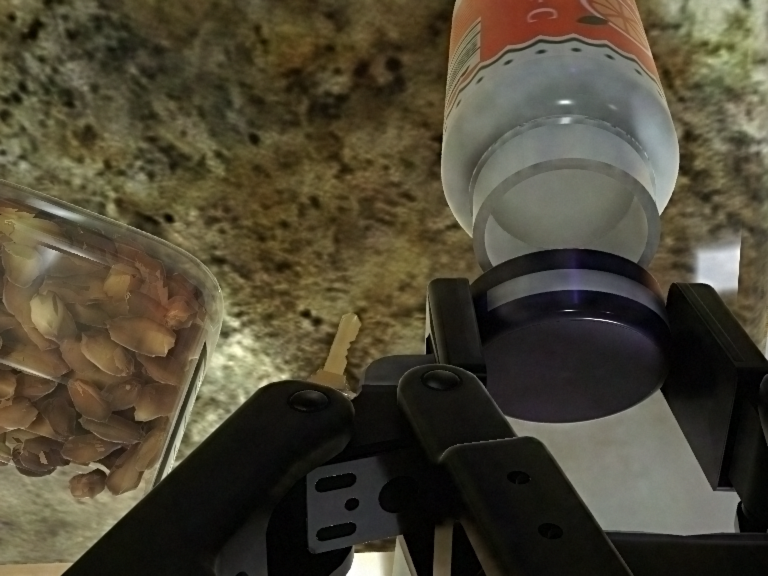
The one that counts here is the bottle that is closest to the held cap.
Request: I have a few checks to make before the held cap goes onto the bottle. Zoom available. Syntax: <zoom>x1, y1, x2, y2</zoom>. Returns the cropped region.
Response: <zoom>330, 0, 760, 430</zoom>
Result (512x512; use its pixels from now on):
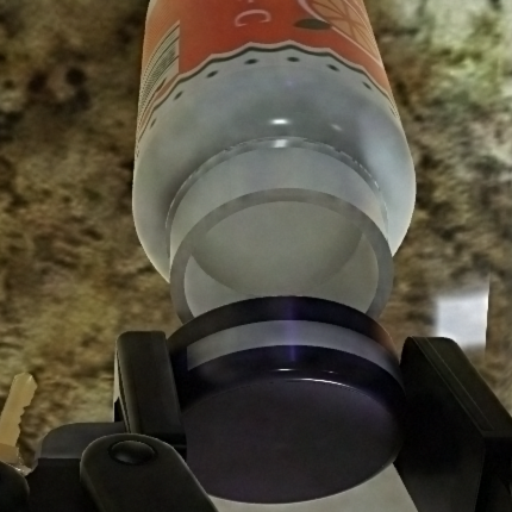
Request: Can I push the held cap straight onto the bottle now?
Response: No. Swing the held cap's tail end 13.5° nearer to the camera, pivoting on its leading end. Shift the held cap 0.003 m to the right and 0.012 m nearer to the camera. Then guide it straight on.
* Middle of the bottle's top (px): [280, 282]
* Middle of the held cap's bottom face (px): [272, 371]
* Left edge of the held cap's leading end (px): [152, 382]
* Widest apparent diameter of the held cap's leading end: 247 px
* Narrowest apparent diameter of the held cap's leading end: 141 px
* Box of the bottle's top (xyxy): [168, 186, 393, 367]
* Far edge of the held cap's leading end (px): [278, 435]
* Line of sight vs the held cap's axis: 54.5°
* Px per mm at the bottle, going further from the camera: 4.9
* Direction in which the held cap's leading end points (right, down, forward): [0.04, -0.79, 0.61]
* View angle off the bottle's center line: 36.5°
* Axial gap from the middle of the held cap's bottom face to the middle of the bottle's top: 0.008 m
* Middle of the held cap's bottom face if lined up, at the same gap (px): [283, 311]
